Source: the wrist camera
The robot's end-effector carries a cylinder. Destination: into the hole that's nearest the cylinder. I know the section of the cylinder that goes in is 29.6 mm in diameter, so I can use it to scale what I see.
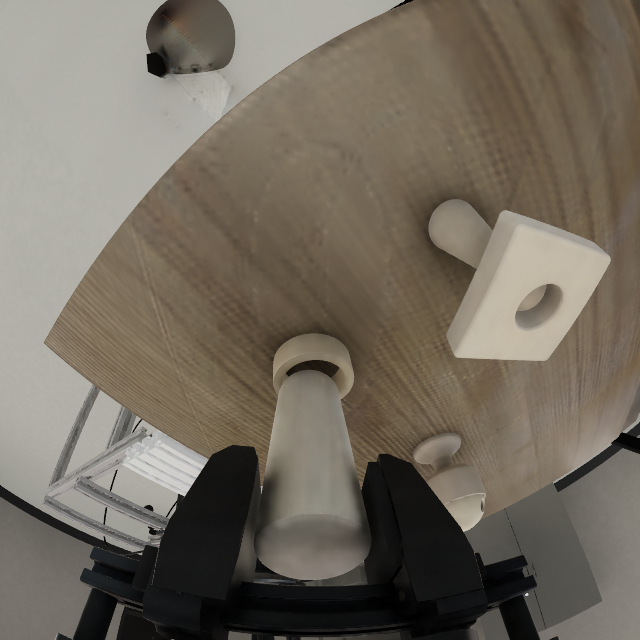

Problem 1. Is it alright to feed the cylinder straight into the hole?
No. Swing the cylinder's tail end 24° farther from the camera, pivoting on its leading end. Move the cylinder 3 mm right. Then guide it straight in.
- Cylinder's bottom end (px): [308, 397]
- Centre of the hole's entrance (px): [314, 384]
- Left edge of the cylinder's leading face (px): [278, 400]
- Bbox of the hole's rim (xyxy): [281, 360, 345, 404]
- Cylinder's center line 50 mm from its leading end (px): [313, 458]
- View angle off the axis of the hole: 47°
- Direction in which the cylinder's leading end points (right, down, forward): [-0.06, -0.20, 0.98]
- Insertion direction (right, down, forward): [-0.09, -0.58, 0.81]
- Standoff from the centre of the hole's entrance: 9 mm
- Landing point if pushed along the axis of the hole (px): [307, 384]
